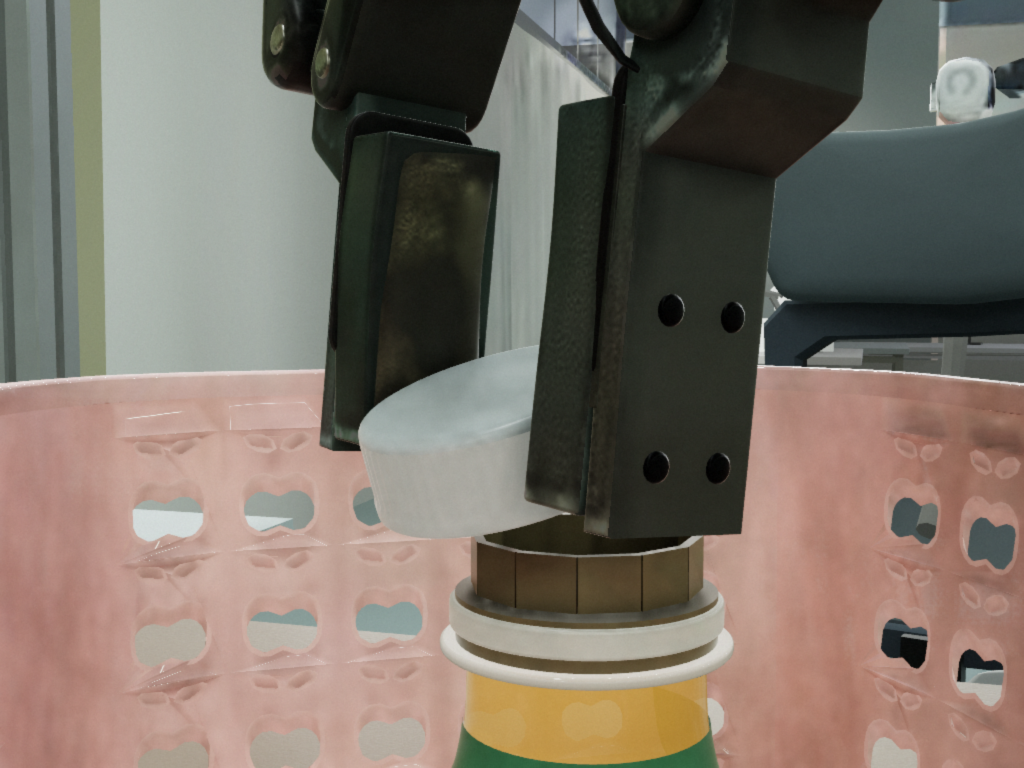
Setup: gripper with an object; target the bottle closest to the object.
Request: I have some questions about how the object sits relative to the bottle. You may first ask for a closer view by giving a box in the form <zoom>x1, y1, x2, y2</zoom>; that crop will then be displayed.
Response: <zoom>70, 148, 690, 768</zoom>
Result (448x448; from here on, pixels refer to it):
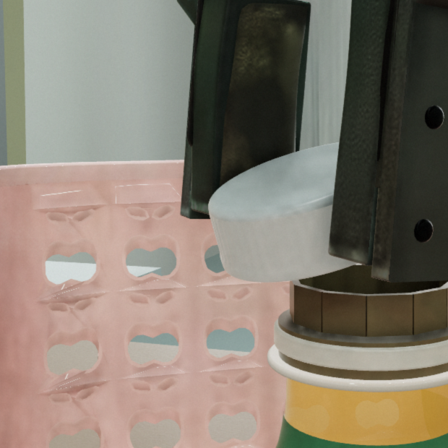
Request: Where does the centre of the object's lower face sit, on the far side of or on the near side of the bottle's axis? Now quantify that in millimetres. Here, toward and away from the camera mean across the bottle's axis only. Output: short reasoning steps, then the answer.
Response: Leading end at [321, 235], bottle at [372, 277]
Gap along the axis ≈ 9.4 mm
Pushed straight on, it lands at [321, 285]
Its miss has a component of 7.8 px to the near side
Scale that way ≈ 1.04 px/mm
Offset = 7.8 / 1.04 = 7.5 mm
Answer: 7.5 mm to the near side
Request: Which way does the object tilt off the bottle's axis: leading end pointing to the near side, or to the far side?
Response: far side
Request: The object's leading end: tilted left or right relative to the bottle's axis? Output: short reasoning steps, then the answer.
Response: Leading end at [321, 235]
10 mm back along its center line: [307, 187]
If it were straight, that would be at [321, 183]
The difference has a component of 13.5 px left
At about 5.32 px/mm, that's 13.5 / 5.32 = 2.5 mm
Its upper end leans asin(2.5 / 10) = 14° that way, so its leading end points right
Answer: right
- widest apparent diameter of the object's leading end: 206 px
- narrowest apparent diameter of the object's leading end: 69 px
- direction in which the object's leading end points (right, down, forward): [0.26, 0.93, 0.26]
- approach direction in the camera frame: [0.00, 1.00, 0.08]
